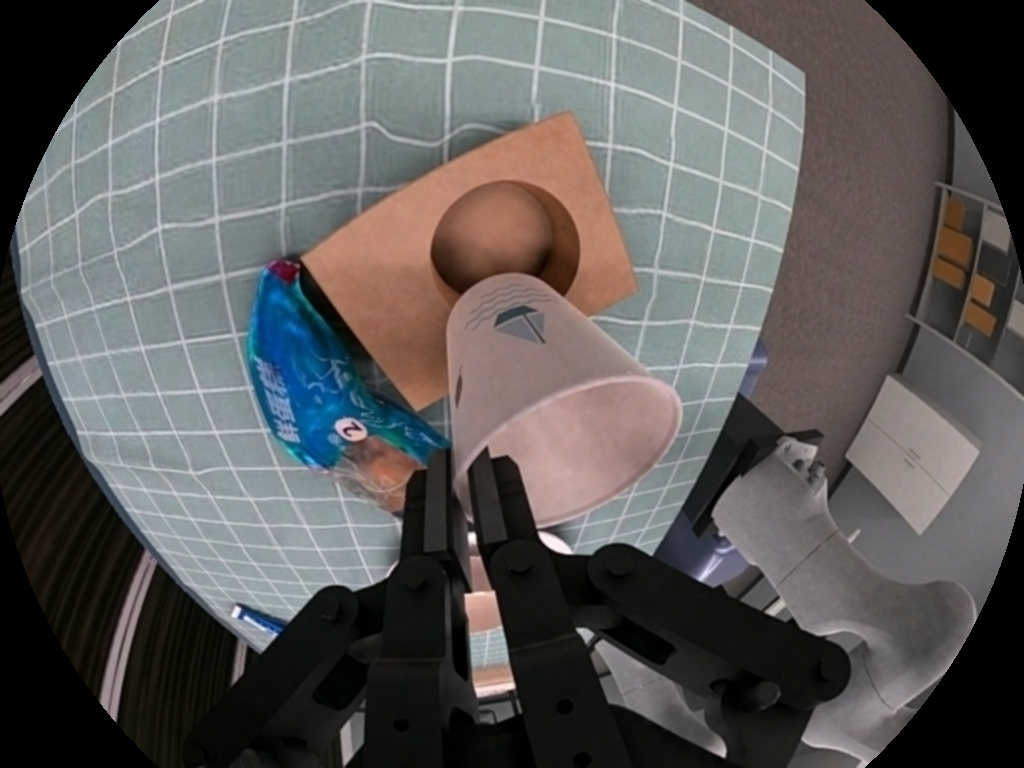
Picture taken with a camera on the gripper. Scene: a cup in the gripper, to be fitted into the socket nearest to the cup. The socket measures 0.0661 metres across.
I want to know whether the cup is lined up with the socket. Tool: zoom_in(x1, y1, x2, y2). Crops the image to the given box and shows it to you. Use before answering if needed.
zoom_in(160, 170, 690, 700)
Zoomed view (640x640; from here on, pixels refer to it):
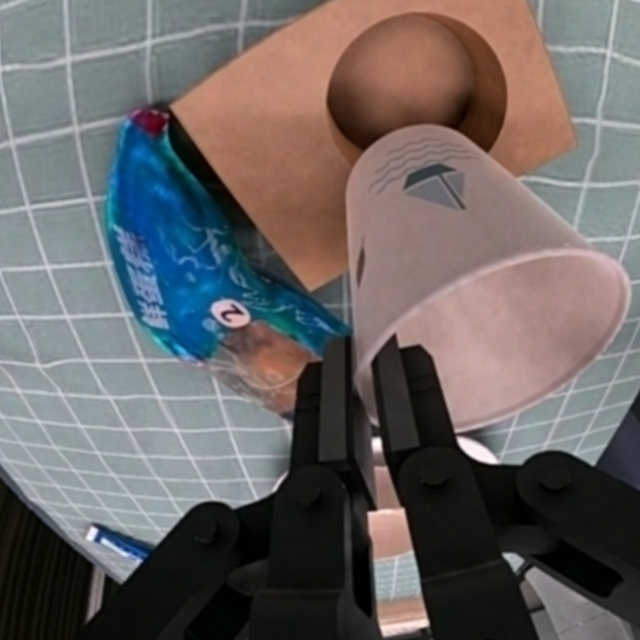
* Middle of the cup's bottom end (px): (415, 186)
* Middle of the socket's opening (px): (420, 104)
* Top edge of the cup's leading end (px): (419, 123)
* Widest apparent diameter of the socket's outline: 184 px
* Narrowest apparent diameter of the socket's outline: 175 px
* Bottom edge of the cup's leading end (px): (412, 239)
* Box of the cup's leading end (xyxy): [346, 123, 480, 240]
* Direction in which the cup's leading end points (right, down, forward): [-0.29, -0.66, 0.69]
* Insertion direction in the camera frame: [-0.22, -0.51, 0.83]
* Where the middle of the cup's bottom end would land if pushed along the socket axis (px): (412, 180)
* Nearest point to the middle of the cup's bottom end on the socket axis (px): (424, 108)
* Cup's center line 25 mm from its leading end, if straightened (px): (431, 216)
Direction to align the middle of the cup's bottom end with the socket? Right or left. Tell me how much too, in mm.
3 mm right
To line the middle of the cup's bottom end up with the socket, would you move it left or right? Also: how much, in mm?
3 mm right
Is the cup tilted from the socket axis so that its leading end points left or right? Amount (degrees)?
4.3° left
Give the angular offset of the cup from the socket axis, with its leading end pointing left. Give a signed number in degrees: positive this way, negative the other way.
4.3
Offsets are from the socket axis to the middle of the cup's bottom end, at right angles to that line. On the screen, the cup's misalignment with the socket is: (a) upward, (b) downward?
(b) downward
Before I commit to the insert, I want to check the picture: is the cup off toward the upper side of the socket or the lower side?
It's off toward the lower side in the picture.
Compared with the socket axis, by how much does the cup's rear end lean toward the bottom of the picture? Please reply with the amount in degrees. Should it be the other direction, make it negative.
11.6
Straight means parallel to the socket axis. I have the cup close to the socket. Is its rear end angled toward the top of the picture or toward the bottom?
Bottom
